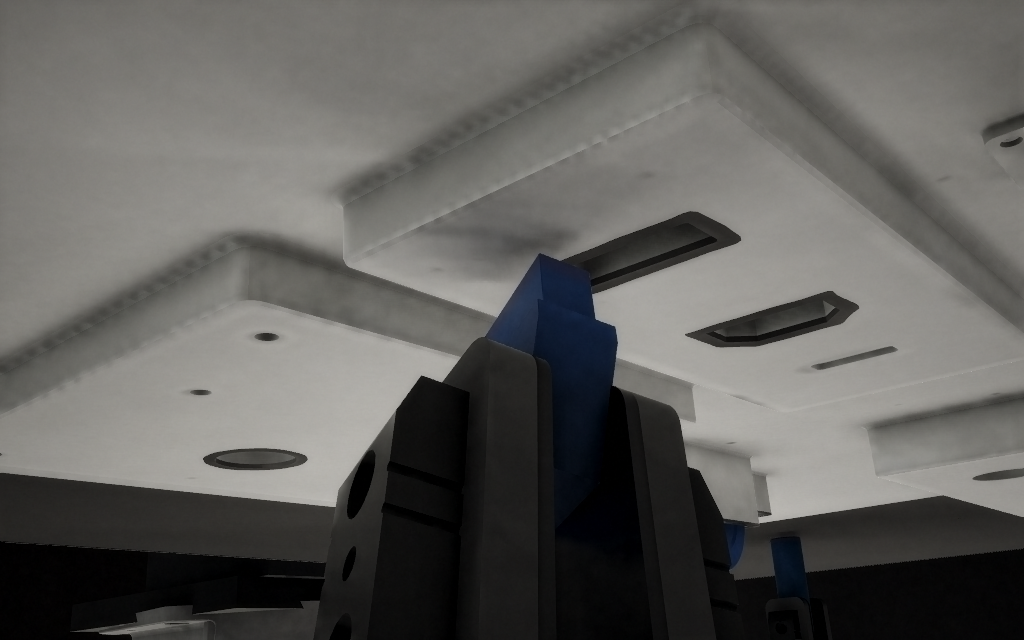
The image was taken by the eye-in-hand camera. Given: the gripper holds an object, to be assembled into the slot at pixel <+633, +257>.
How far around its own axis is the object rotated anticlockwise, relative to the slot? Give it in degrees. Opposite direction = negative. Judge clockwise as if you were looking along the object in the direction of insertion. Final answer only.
22
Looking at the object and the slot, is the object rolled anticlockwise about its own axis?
Yes
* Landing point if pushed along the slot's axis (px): x=524, y=265
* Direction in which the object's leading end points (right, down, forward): [-0.02, -0.68, 0.73]
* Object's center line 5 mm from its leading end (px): x=529, y=346
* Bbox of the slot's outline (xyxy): [551, 221, 720, 288]
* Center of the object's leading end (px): x=527, y=316
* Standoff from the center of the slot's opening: 6.6 mm
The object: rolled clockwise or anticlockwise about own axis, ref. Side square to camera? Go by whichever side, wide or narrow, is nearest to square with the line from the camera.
Clockwise
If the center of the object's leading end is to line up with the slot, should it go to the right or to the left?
Right
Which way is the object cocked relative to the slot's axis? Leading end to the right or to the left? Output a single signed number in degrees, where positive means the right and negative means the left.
-1
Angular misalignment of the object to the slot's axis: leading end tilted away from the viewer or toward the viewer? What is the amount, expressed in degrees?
27° away
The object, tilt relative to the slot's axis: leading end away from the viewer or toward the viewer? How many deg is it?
27° away
